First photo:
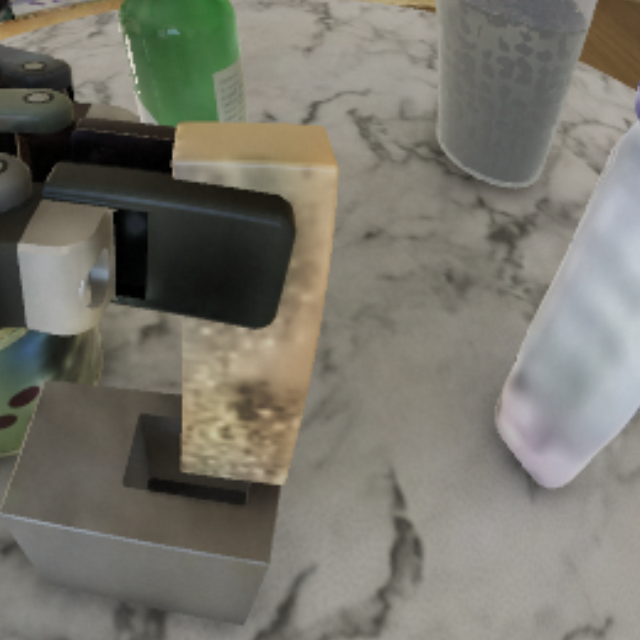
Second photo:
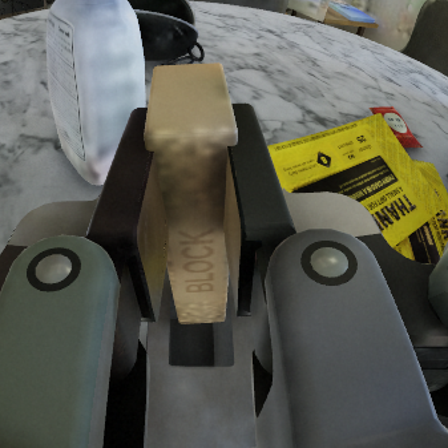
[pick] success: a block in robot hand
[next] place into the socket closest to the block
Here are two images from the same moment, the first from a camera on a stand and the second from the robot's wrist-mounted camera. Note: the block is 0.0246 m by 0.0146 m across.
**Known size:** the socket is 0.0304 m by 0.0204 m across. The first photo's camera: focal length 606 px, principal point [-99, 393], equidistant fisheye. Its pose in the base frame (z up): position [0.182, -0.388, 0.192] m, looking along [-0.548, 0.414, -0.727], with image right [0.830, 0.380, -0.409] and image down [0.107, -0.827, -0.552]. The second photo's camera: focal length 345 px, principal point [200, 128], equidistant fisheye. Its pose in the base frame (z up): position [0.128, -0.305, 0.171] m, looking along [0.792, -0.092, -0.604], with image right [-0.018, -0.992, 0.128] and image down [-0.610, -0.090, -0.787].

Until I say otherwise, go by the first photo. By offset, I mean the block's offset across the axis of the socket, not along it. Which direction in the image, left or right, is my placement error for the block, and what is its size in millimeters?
Right, 10.7 mm
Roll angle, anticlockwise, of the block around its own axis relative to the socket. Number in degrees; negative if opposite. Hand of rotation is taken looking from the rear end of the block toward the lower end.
2
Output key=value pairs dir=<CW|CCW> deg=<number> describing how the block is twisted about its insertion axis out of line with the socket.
dir=CCW deg=2
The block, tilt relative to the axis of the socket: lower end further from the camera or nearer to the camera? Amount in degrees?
nearer, 9°
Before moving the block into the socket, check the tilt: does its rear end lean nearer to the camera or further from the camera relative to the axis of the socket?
further
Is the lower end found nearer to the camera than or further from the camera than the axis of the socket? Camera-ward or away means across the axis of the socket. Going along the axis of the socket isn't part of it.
nearer
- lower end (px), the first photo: [235, 454]
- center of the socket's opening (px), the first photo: [191, 457]
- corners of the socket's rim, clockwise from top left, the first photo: [139, 413], [257, 428], [246, 506], [121, 486]
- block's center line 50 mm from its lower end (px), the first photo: [252, 276]
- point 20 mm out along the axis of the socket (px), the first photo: [189, 412]
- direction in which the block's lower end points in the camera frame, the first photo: [0.33, 0.67, 0.67]
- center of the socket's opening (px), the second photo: [201, 323]
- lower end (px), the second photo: [200, 290]
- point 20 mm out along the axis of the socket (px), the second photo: [210, 299]
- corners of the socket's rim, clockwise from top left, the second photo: [171, 282], [229, 284], [234, 366], [168, 365]
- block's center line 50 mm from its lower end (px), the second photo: [194, 190]
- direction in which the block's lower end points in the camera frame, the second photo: [0.03, 0.81, 0.59]
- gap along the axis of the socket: 3.5 mm
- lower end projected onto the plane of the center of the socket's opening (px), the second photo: [198, 295]
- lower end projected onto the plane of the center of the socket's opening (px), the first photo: [234, 461]
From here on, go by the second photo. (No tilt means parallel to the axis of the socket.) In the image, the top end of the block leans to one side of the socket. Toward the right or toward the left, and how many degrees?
Toward the left, 9°
